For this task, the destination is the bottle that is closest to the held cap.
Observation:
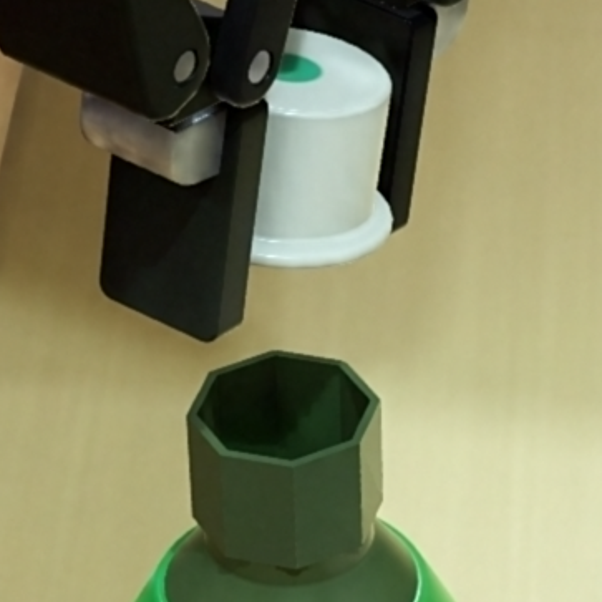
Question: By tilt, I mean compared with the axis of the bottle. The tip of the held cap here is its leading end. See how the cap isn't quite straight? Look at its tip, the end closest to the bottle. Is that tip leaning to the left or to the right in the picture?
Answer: Left

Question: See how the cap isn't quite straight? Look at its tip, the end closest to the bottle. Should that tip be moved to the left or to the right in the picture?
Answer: Right

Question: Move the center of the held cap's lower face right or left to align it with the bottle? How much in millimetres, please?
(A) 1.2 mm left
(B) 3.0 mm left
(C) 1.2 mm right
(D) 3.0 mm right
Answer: C

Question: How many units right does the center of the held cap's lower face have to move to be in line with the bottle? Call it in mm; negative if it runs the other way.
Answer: +1.2

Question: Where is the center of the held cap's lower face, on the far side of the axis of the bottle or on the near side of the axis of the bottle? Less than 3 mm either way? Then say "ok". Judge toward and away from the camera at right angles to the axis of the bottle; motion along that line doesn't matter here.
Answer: ok

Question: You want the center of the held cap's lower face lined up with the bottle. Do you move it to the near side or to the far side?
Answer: Near side

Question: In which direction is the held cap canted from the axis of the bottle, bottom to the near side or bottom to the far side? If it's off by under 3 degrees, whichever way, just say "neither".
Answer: Near side

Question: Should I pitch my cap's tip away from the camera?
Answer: Yes.
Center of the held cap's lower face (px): (267, 214)
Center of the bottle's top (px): (283, 407)
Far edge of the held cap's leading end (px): (262, 160)
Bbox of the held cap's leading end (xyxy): [145, 159, 389, 271]
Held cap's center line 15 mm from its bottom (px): (280, 120)
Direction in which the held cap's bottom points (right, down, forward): [-0.13, 0.85, 0.51]
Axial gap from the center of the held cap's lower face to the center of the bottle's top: 33.8 mm
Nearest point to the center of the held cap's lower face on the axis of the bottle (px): (276, 222)
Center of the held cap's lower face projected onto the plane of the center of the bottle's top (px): (275, 399)
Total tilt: 12 degrees
